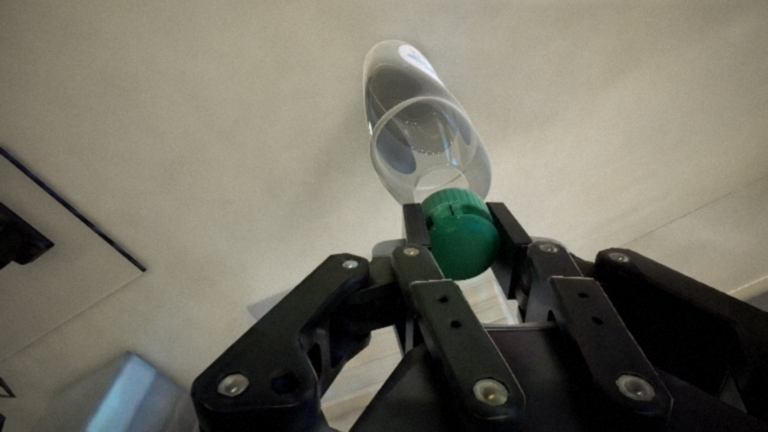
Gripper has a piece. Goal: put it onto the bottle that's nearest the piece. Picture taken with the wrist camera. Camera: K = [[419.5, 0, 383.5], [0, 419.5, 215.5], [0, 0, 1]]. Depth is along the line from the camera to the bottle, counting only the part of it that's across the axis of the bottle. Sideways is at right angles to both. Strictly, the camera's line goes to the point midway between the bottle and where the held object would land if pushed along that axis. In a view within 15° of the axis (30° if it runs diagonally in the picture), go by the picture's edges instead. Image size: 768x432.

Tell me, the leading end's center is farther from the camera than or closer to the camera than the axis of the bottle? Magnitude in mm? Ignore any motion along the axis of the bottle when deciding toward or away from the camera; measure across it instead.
5.1 mm farther
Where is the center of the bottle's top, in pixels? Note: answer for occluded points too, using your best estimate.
[440, 189]
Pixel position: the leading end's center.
[451, 220]
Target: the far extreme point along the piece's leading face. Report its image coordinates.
[460, 248]
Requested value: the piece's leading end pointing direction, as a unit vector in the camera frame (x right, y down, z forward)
[-0.04, -0.51, 0.86]
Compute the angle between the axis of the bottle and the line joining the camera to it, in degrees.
28
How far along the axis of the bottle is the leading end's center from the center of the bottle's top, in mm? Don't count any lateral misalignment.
18.2 mm
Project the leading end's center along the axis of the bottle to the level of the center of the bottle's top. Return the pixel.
[444, 199]
